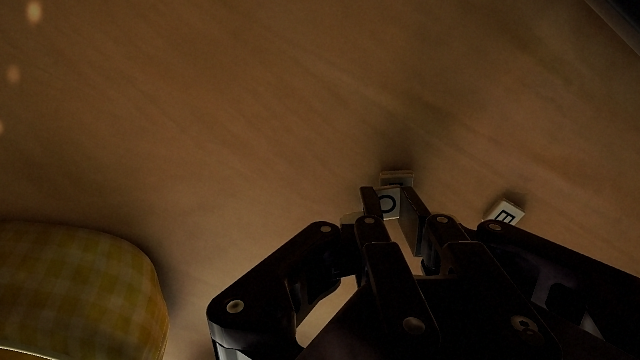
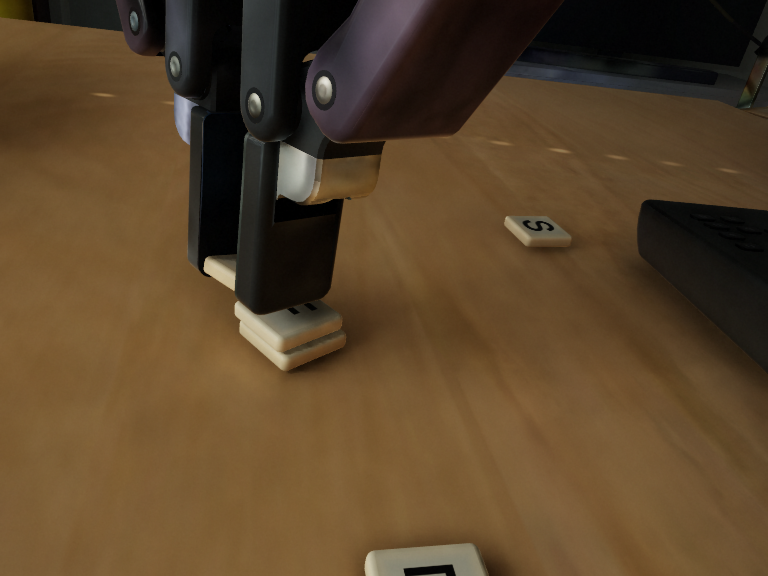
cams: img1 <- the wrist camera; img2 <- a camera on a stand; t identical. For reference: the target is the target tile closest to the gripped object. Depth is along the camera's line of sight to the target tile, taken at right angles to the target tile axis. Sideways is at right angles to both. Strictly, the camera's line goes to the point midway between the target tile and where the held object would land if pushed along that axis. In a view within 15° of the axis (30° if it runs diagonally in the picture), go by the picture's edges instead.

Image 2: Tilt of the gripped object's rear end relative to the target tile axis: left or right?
Right
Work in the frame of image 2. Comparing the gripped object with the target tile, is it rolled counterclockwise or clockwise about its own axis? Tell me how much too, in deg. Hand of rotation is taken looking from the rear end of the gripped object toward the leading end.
Counterclockwise, 6.1°
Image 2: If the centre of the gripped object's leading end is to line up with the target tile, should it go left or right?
Right
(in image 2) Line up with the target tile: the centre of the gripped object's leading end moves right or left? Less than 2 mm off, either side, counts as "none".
Right
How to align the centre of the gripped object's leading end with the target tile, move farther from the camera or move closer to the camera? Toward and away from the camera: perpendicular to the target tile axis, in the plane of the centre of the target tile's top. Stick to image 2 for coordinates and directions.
Closer
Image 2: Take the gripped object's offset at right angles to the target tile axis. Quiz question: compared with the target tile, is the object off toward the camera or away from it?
Away from it
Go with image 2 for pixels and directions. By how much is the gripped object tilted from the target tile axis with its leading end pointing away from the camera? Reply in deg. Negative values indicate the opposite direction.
-6.9
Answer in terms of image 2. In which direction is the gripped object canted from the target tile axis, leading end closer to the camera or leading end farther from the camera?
Closer
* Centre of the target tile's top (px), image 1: [395, 191]
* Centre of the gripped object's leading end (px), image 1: [384, 201]
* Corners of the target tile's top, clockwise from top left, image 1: [380, 177], [413, 175], [411, 205], [378, 207]
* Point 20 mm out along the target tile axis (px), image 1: [405, 209]
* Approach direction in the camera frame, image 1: [-0.02, -0.41, 0.91]
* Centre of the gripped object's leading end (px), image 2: [258, 282]
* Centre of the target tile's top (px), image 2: [289, 308]
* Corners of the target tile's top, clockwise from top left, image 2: [231, 300], [297, 280], [345, 315], [279, 340]
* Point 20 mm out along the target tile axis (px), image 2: [295, 230]
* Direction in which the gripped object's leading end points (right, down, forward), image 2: [-0.24, 0.90, 0.36]
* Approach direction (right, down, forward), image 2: [-0.14, 0.86, 0.49]
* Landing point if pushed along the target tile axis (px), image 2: [257, 297]
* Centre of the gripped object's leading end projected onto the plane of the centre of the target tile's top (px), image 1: [382, 198]
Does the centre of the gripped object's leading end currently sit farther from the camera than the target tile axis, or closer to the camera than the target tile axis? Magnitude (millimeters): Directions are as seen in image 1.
Farther, 0.2 mm
